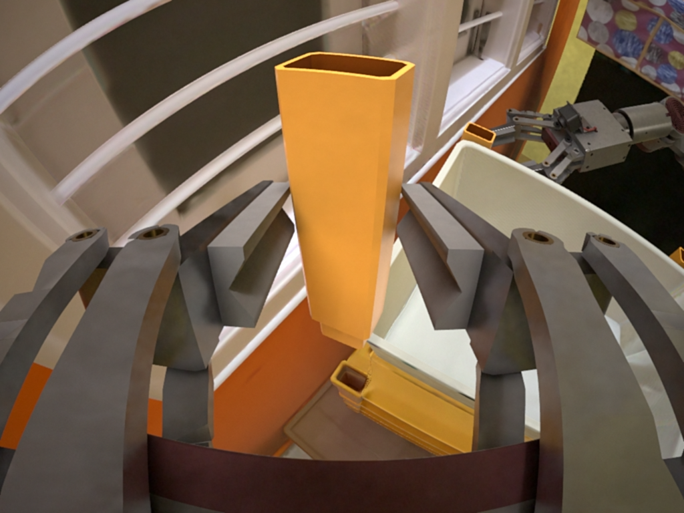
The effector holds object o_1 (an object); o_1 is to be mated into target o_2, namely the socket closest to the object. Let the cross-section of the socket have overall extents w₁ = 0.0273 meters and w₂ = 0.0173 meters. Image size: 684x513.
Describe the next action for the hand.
Tilt the object's top 12 degrees toward the bottom of the picture, pivoting on its leading end. Turn it 7 degrees clockwise, as seen from its top. Move the object 7 mm toward the bottom of the picture. Then push it straight in.
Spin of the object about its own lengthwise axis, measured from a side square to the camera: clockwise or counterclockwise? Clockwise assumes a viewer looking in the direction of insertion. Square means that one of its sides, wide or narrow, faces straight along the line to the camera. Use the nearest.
clockwise
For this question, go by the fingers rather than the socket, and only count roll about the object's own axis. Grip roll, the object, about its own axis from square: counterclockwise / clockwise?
clockwise
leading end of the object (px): (346, 330)
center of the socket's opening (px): (351, 378)
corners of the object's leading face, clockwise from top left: (332, 311), (372, 328), (361, 350), (319, 333)
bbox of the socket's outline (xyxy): [335, 364, 367, 392]
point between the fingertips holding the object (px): (346, 206)
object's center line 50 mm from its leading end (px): (346, 277)
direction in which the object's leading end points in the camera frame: [0.01, 0.67, 0.75]
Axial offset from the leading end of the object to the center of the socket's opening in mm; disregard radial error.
Unclear from nearly end-on: probably 142 to 176 mm. A look from the side would settle it.
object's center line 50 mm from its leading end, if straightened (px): (343, 297)
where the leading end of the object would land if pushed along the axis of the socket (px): (350, 371)
